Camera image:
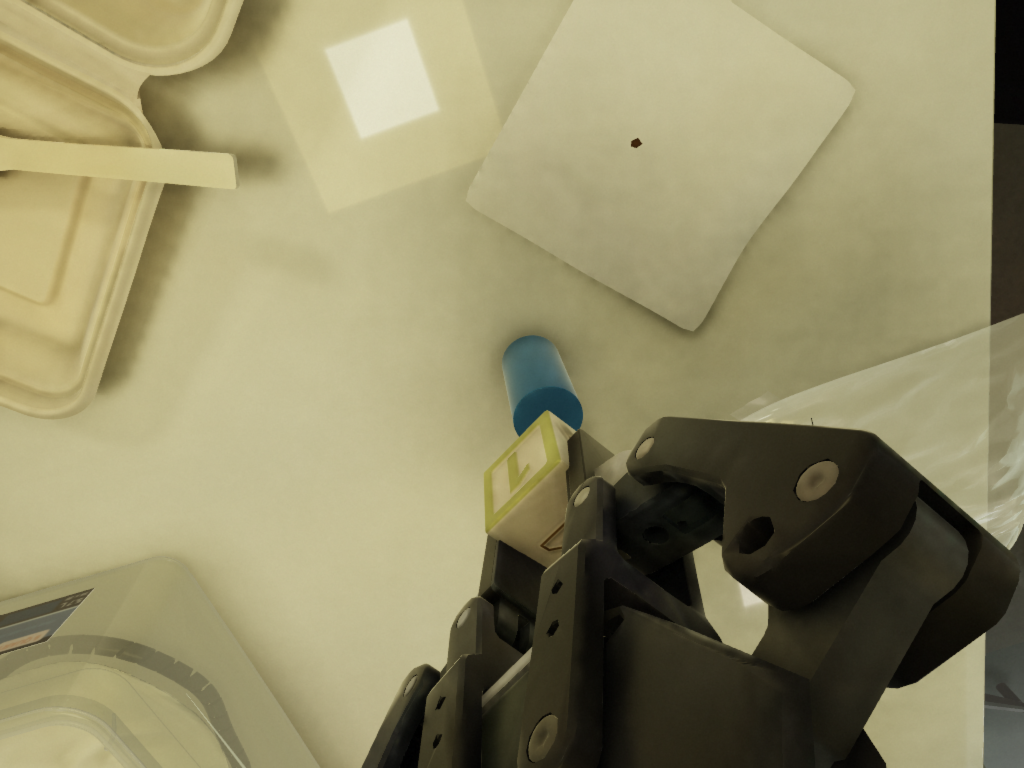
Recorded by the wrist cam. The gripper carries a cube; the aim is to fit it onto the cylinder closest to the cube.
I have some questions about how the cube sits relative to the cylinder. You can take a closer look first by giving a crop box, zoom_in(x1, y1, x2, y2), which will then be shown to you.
zoom_in(390, 290, 700, 600)
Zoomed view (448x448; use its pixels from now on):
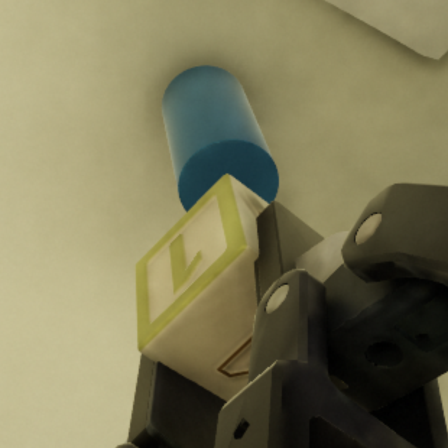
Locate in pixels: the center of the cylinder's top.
(229, 186)
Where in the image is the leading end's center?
(232, 256)
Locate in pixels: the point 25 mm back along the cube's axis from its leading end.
(248, 327)
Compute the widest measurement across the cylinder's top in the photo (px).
102 px
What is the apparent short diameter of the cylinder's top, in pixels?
88 px
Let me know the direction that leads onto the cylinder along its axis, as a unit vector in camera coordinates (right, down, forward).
[-0.09, -0.42, 0.90]
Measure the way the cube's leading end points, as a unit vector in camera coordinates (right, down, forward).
[-0.07, -0.41, 0.91]
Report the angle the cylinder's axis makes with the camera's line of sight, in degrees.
29°
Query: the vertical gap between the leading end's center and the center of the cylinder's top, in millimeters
59.8 mm
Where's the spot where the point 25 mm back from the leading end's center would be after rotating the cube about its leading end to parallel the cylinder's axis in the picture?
(251, 328)
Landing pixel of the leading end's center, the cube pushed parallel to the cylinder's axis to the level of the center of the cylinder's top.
(199, 138)
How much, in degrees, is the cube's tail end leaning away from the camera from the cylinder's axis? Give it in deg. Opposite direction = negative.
-1
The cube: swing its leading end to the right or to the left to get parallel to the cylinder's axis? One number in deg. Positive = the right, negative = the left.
-1
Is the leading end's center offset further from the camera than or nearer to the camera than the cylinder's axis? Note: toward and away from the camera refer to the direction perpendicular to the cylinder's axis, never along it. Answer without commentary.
nearer
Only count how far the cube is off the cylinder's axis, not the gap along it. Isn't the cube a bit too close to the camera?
Yes
